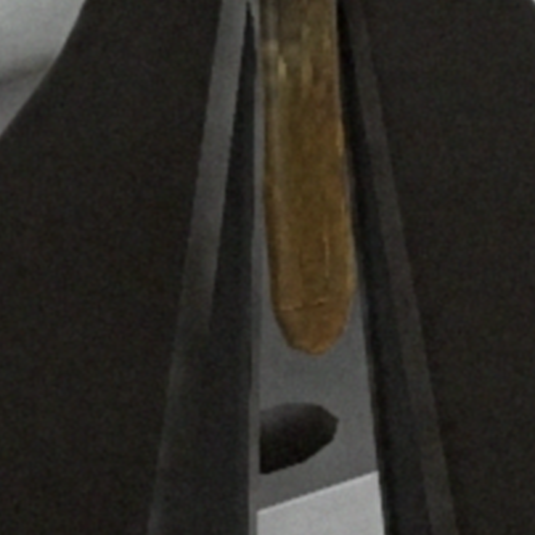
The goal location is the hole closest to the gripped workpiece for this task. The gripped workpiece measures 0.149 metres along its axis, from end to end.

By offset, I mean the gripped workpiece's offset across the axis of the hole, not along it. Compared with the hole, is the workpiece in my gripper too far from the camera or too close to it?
It's too far from the camera.
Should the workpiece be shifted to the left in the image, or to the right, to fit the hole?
It should be shifted to the left.
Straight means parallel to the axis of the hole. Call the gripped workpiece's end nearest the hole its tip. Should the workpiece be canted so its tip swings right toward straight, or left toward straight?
Right
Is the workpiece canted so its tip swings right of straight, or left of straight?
Left
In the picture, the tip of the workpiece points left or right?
left
